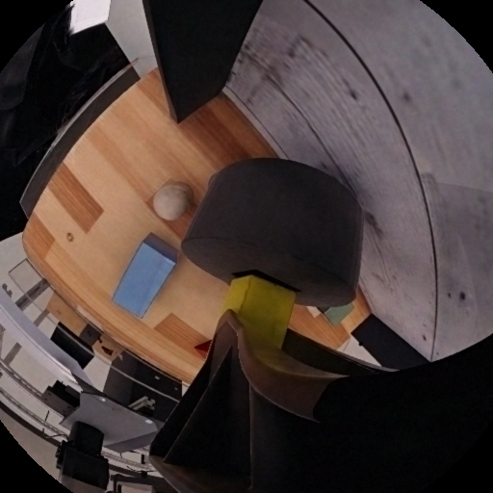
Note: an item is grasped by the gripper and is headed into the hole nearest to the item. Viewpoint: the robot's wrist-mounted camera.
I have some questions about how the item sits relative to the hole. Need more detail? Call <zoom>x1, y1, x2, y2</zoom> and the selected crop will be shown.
<zoom>200, 210, 340, 350</zoom>
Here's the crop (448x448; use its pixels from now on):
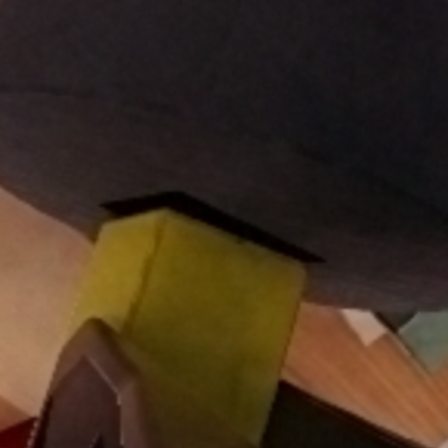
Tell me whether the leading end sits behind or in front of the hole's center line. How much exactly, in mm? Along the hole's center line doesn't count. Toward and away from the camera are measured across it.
Unclear from this view: probably between 3 mm in front and 8 mm behind. I'd look again from closer, or from another side.
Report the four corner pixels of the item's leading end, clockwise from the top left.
(102, 219), (164, 204), (313, 264), (228, 269)
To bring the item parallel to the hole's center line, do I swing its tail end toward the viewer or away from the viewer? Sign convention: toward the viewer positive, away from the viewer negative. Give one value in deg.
0
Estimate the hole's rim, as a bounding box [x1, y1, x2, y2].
[95, 190, 329, 262]
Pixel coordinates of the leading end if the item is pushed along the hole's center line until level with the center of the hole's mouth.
(202, 238)
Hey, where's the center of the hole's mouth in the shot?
(206, 232)
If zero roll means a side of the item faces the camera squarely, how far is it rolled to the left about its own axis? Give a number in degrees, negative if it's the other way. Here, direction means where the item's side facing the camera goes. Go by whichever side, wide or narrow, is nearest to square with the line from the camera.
-25
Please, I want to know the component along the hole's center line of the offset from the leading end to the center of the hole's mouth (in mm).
1 mm
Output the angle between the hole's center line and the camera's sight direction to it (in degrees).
77°
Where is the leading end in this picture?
(201, 241)
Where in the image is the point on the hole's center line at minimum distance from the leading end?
(205, 236)
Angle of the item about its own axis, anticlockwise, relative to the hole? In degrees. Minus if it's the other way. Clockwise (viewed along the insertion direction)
5
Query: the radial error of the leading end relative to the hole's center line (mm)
5 mm
